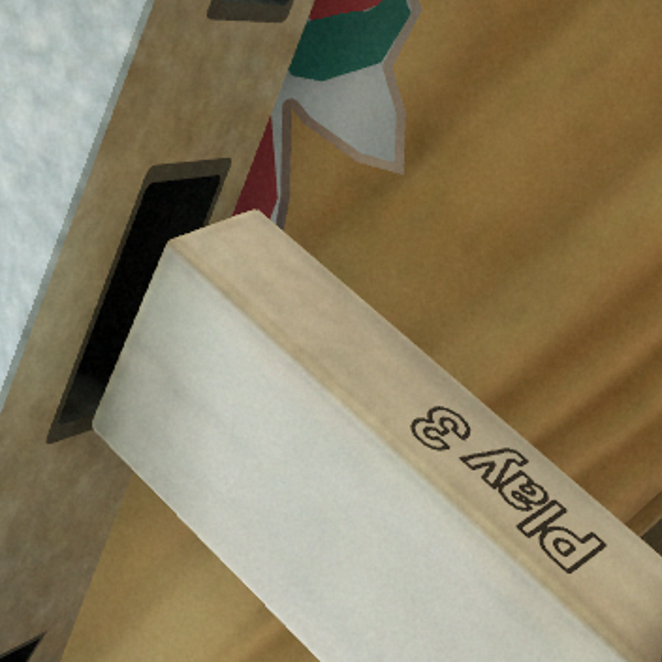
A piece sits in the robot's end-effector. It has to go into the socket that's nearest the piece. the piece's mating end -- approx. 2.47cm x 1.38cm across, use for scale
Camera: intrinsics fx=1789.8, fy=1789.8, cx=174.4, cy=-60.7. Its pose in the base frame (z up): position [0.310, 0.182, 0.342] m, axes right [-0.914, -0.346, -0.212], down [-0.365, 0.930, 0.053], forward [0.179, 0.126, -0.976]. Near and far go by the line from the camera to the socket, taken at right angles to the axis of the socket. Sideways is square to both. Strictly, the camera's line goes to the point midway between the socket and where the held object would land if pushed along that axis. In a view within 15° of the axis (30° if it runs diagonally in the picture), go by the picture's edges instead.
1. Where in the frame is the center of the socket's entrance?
(141, 297)
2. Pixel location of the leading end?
(171, 315)
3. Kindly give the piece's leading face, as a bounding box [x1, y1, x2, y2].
[86, 204, 257, 427]
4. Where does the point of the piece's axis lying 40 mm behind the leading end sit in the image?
(475, 600)
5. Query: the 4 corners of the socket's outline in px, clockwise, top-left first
(148, 183), (222, 174), (135, 400), (56, 426)
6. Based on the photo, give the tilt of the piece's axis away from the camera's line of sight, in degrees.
66°
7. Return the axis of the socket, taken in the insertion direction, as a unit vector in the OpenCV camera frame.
[-0.80, -0.36, 0.47]
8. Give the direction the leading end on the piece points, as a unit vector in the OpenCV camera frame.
[-0.67, -0.52, 0.52]
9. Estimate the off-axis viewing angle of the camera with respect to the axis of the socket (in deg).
66°
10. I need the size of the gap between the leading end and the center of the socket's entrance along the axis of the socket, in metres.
0.0051 m
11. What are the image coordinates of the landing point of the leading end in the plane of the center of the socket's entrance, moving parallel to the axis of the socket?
(131, 292)
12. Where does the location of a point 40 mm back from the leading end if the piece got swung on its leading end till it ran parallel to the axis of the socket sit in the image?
(529, 521)
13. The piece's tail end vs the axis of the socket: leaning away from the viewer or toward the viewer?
toward
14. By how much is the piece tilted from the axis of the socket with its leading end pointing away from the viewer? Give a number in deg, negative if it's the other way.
2
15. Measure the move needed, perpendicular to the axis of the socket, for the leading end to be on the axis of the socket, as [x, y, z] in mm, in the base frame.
[-0.8, 0.8, -2.5]
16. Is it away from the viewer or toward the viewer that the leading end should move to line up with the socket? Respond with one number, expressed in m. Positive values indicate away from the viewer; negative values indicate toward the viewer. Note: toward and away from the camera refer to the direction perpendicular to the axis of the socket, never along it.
0.0028
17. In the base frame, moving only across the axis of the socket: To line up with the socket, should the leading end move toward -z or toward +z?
-z
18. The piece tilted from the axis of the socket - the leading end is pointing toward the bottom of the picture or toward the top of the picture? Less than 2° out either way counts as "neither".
up
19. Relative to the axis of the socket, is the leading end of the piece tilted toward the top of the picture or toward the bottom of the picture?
up
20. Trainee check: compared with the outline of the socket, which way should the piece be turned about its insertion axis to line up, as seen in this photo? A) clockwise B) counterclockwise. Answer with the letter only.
A
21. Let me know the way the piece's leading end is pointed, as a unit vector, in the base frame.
[0.90, -0.19, -0.39]
